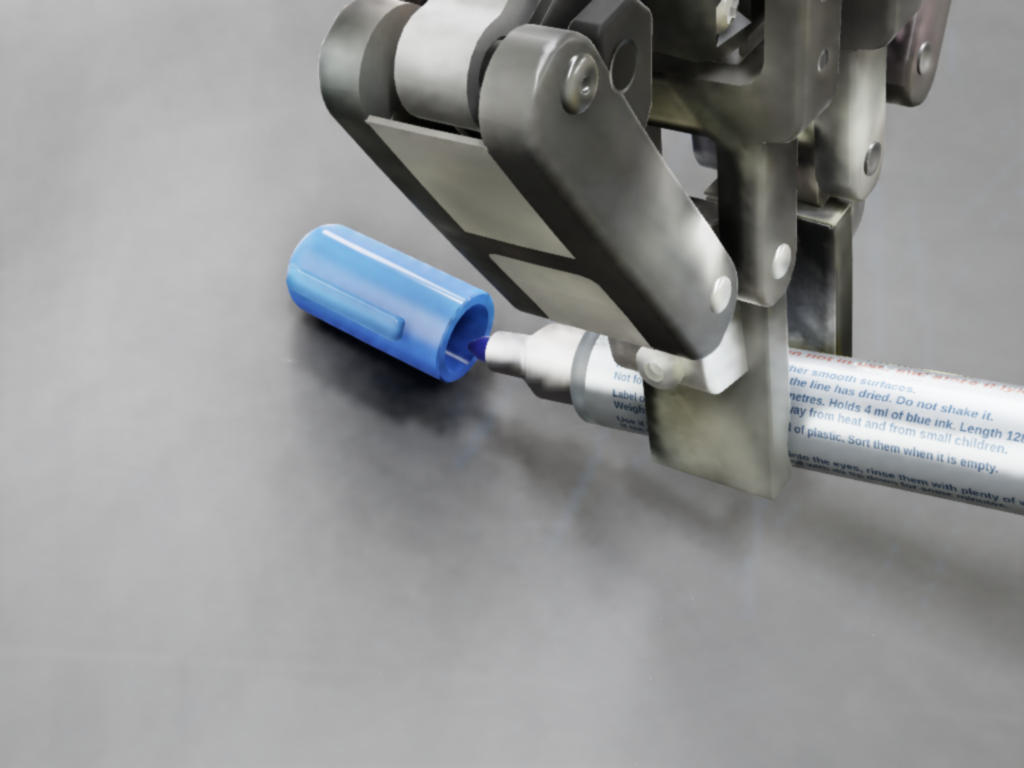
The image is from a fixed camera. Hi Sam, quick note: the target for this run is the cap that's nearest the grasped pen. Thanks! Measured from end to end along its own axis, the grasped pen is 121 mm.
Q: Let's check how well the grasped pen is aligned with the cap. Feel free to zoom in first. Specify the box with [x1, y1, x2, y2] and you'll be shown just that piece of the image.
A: [390, 210, 620, 440]
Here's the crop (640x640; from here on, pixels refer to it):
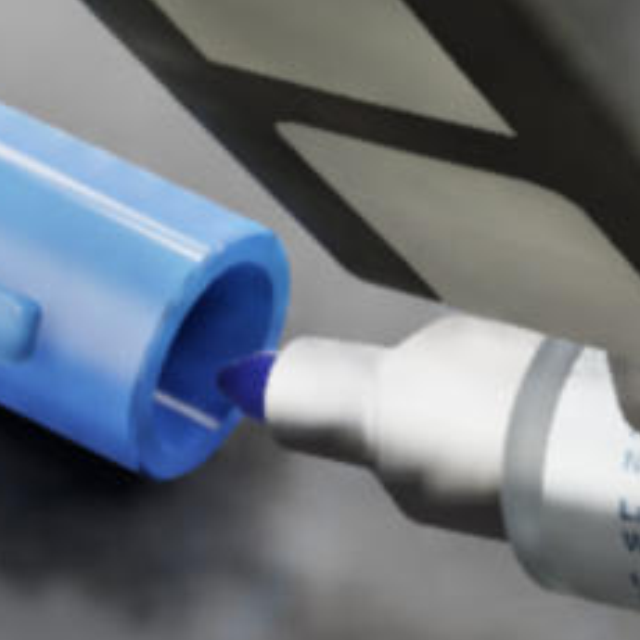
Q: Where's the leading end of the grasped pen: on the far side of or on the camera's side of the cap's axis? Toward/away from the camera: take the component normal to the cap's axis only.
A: camera's side
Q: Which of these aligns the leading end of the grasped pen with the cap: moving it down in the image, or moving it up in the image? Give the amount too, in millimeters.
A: up, 1.1 mm
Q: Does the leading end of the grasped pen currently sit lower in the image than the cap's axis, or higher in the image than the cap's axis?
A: lower
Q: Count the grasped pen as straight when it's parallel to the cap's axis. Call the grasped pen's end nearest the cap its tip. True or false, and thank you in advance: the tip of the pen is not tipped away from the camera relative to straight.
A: False
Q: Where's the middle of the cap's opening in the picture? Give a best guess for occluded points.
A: (214, 356)
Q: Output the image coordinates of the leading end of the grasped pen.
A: (220, 378)
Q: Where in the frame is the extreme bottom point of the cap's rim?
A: (168, 450)
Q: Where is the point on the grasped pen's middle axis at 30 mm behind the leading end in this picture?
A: (619, 453)
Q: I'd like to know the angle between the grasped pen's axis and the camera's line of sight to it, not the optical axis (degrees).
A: 53°
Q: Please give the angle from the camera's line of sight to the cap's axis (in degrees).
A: 65°
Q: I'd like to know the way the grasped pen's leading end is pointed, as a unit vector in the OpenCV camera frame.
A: [-0.81, -0.16, 0.57]
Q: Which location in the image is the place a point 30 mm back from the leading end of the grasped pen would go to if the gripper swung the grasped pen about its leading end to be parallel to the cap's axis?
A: (624, 576)
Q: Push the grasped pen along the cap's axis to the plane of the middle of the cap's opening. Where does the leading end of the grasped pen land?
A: (199, 368)
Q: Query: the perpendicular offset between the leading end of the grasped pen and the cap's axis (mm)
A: 1.6 mm
